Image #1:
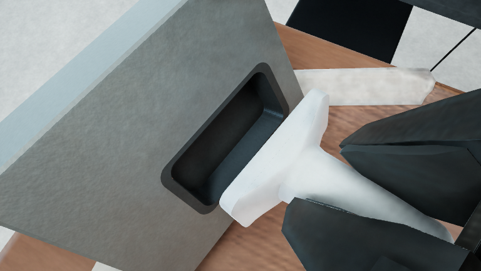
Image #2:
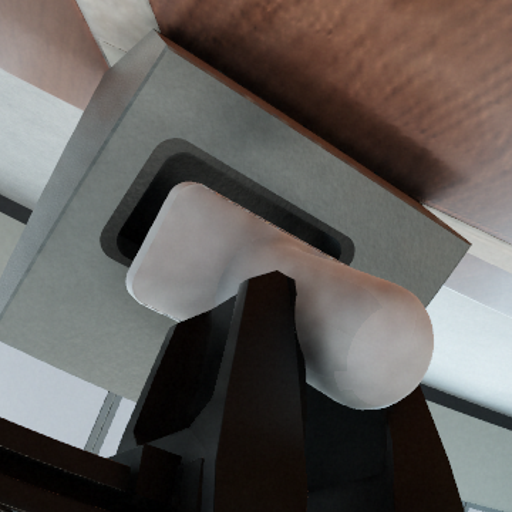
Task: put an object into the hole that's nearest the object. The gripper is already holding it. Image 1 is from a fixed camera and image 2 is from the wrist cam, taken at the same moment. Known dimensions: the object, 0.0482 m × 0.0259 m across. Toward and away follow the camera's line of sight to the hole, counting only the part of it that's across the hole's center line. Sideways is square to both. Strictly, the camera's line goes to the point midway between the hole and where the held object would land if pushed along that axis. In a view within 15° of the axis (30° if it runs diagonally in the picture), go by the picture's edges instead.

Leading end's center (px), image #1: (273, 155)
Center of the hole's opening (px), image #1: (234, 140)
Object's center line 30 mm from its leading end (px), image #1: (356, 211)
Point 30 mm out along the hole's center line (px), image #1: (296, 173)
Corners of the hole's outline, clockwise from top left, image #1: (260, 66), (286, 116), (209, 209), (165, 173)
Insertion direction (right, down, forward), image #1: [-0.64, -0.32, 0.69]
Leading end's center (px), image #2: (245, 281)
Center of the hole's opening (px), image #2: (233, 248)
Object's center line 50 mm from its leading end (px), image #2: (385, 352)
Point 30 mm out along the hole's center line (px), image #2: (266, 310)
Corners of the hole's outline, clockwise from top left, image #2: (175, 144), (348, 246), (283, 335), (108, 248)
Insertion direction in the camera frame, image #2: [-0.22, -0.27, 0.94]
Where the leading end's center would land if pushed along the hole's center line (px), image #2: (226, 244)
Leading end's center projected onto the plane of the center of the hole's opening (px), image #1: (237, 136)
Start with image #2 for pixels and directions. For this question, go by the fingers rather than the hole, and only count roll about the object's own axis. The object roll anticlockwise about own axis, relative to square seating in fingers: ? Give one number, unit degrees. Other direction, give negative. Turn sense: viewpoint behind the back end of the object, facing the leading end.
0
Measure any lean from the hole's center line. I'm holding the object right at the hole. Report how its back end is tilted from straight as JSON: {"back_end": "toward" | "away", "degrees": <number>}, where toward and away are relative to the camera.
{"back_end": "toward", "degrees": 8}
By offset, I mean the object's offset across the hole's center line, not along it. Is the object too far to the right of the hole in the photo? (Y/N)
N
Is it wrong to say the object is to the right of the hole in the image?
Yes
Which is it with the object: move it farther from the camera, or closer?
Move it farther from the camera, 2 mm.
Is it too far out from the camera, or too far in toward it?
Too far in toward the camera, 2 mm.
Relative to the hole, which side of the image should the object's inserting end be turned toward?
Right
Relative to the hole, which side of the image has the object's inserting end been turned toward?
Left
